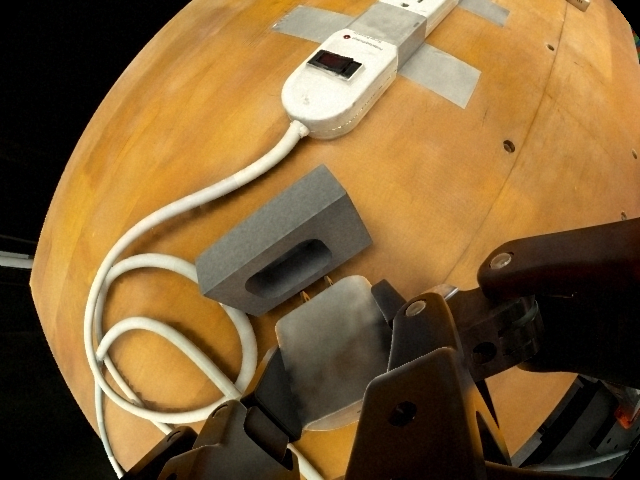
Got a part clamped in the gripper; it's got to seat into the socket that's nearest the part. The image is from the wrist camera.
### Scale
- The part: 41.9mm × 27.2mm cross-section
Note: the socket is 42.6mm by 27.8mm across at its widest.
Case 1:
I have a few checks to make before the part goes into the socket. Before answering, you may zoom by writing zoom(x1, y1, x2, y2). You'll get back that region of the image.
zoom(100, 170, 410, 480)
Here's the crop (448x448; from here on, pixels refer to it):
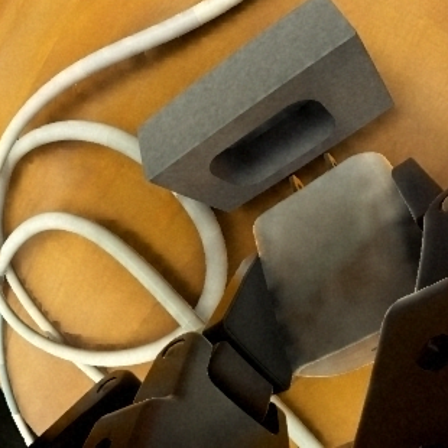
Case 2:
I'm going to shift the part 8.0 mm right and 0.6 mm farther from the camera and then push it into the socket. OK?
Not yet. That move goes the wrong way. Swing the part's back end 3° right and 14° farther from the camera, pivoting on its leading end. Shift the part 8.0 mm left and 0.6 mm farther from the camera. Then push it straight in.
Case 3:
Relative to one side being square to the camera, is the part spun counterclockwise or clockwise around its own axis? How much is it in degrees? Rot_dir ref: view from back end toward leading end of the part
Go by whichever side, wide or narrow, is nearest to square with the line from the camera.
counterclockwise, 16°
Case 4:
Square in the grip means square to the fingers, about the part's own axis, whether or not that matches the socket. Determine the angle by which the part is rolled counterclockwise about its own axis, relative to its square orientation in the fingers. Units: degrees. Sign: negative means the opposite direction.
0
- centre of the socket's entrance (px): (273, 147)
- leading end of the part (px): (311, 167)
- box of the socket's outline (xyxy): [209, 100, 335, 185]
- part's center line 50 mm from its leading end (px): (375, 314)
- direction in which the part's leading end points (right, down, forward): [-0.30, -0.56, 0.77]
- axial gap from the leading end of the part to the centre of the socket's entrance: 12.9 mm
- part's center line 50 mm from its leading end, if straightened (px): (389, 316)
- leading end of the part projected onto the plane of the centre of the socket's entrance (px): (295, 136)
